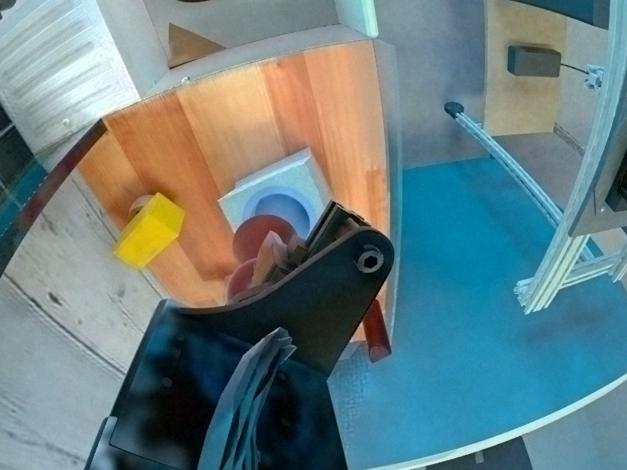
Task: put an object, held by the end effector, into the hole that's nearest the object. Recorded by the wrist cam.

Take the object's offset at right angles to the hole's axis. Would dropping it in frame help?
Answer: No
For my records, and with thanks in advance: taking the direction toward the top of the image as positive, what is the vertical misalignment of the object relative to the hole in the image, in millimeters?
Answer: -1.7 mm
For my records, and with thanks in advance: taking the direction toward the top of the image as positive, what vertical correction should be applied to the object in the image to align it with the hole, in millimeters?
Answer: +1.7 mm
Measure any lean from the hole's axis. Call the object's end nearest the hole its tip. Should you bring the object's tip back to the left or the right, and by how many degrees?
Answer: The right, 14°
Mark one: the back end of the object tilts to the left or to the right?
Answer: right
